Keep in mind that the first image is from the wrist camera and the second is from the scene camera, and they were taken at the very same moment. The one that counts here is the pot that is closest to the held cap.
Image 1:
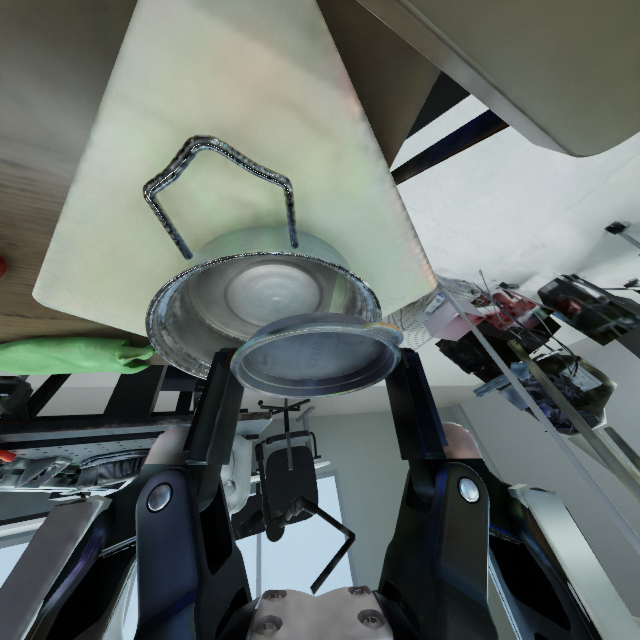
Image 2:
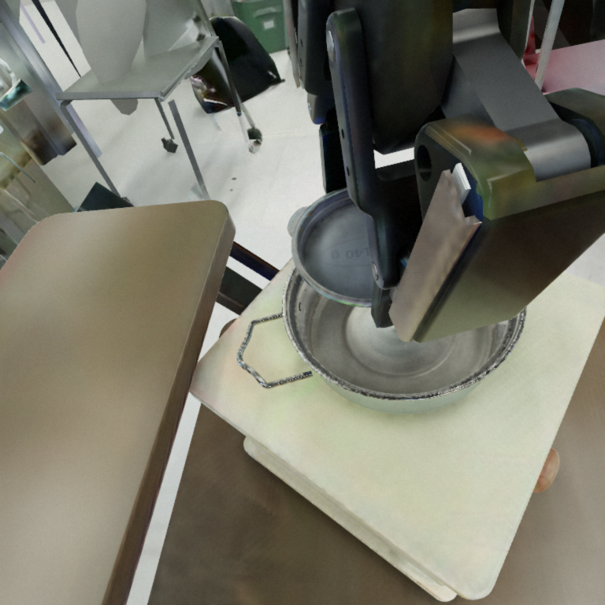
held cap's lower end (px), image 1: (316, 354)
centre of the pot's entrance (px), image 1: (278, 344)
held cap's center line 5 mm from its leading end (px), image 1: (317, 364)
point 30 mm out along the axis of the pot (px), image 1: (281, 410)
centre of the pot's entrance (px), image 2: (396, 290)
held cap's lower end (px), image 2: (370, 250)
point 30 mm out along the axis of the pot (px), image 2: (395, 239)
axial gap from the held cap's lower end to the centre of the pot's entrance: 1.1 cm
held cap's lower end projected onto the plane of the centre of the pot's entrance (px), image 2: (371, 266)
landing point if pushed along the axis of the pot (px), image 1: (312, 334)
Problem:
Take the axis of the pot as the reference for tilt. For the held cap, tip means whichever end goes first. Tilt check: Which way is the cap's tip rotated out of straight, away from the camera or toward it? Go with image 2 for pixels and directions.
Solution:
The tip is rotated 4° away from the camera.
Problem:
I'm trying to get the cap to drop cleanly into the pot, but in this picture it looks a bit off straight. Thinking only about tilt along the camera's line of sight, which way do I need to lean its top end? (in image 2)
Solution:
Away from the camera
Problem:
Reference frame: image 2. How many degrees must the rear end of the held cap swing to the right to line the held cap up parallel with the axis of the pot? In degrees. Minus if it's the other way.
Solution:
-3
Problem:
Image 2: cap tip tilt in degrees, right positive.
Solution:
-3
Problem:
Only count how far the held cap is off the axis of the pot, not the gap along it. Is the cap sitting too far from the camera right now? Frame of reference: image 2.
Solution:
Yes
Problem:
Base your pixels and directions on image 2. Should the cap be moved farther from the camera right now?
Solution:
No
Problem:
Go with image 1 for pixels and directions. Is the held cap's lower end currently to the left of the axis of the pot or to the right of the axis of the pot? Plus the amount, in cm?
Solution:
1.7 cm right
